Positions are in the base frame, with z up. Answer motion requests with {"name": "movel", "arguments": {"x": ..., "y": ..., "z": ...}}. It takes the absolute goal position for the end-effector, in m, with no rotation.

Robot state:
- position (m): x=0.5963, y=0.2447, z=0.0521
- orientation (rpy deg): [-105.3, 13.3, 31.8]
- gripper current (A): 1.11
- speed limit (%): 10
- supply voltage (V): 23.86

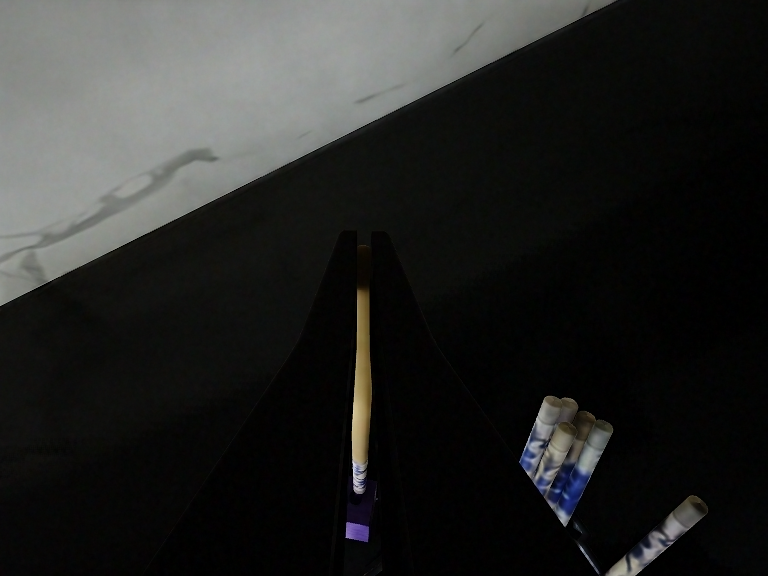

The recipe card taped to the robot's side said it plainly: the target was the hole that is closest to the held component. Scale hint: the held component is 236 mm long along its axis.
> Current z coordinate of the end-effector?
0.0521
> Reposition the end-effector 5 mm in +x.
{"name": "movel", "arguments": {"x": 0.6013, "y": 0.2447, "z": 0.0521}}
